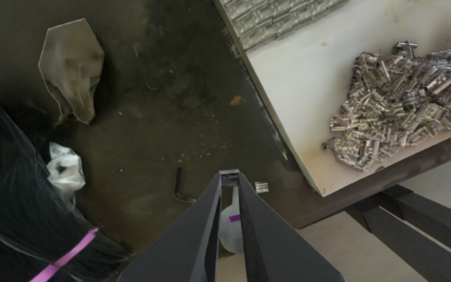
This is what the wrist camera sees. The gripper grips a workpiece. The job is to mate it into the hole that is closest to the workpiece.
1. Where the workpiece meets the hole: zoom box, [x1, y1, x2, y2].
[200, 150, 300, 250]
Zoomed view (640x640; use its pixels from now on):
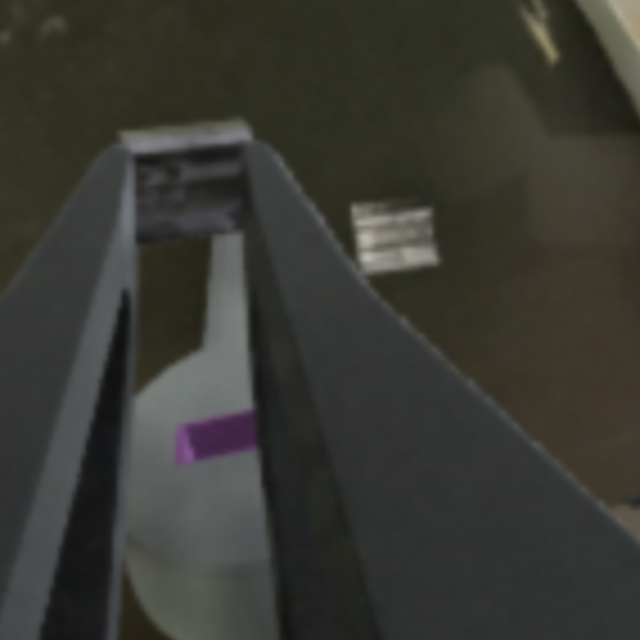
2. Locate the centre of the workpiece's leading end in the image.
(188, 233)
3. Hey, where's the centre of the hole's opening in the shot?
(250, 429)
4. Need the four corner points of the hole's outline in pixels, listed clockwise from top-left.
(184, 426), (315, 396), (321, 432), (182, 462)
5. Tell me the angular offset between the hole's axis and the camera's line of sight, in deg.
52
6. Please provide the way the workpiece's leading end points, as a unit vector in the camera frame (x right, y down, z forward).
[0.04, 0.98, 0.22]
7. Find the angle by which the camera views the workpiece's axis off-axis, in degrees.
60
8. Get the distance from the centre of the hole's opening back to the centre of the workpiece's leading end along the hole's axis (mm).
28.1
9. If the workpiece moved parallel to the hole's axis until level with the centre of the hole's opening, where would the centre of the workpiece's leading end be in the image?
(249, 431)
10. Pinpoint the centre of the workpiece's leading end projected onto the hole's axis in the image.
(189, 231)
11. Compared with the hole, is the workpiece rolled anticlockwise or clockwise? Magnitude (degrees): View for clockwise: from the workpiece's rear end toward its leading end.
12° anticlockwise
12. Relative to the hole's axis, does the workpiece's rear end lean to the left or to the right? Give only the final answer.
Right
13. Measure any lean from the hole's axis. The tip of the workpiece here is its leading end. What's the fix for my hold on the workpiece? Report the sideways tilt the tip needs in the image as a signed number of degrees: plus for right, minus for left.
14°
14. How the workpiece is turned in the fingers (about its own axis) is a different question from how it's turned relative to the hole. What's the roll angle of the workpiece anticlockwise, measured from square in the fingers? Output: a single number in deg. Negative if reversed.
11
